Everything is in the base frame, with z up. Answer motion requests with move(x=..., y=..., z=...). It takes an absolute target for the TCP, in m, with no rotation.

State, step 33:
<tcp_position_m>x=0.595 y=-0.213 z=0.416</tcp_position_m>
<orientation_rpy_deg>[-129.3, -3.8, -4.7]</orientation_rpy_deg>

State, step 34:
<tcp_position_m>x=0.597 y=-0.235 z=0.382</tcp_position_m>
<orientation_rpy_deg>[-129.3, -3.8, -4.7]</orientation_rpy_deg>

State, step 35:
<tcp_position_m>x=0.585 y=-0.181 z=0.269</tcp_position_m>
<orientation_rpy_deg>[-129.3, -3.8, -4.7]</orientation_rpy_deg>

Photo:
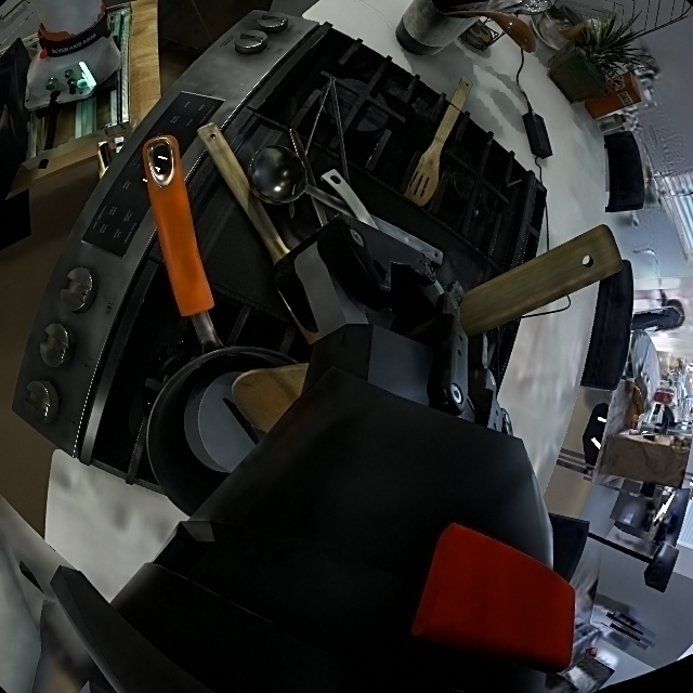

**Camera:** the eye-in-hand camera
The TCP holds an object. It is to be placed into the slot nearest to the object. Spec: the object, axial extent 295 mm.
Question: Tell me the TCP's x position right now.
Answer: 0.585
